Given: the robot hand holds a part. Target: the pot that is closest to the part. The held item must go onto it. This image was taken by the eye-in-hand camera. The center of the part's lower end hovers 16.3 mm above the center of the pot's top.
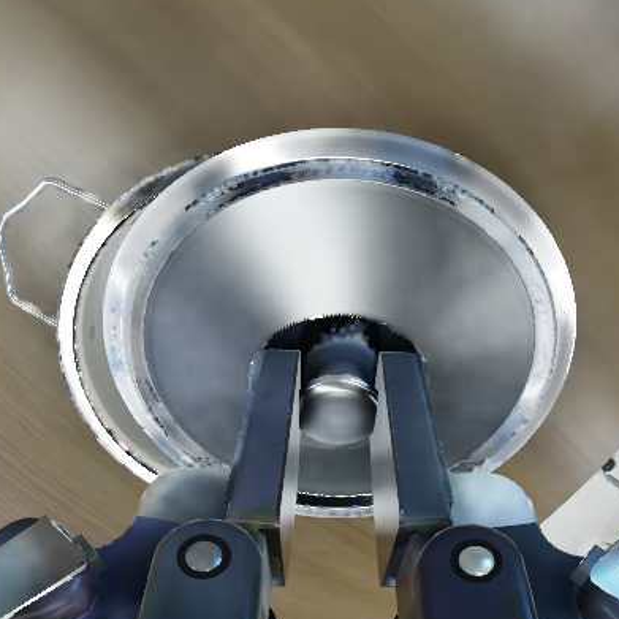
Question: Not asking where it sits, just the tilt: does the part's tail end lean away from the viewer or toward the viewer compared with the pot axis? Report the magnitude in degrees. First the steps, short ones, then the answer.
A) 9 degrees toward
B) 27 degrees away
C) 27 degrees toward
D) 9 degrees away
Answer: Leading end at x=338, y=376
10 mm back along its center line: x=338, y=410
If it were straight, that would be at x=347, y=402
The difference has a component of 6.7 px away from the viewer
At about 4.42 px/mm, that's 6.7 / 4.42 = 1.5 mm
Its tail end leans asin(1.5 / 10) = 9° that way, so its leading end points toward the viewer
Answer: D
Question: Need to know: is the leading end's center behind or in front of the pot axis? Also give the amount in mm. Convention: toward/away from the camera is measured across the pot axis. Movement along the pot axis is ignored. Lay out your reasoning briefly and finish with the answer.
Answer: Leading end at x=338, y=376, pot at x=256, y=367
Gap along the axis ≈ 16.3 mm
Pushed straight on, it lands at x=327, y=342
Its miss has a component of 14.7 px toward the viewer
Scale that way ≈ 3.78 px/mm
Offset = 14.7 / 3.78 = 3.9 mm
Answer: In front, 3.9 mm
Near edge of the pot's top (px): x=221, y=150
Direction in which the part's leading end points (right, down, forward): [0.01, -0.38, 0.93]
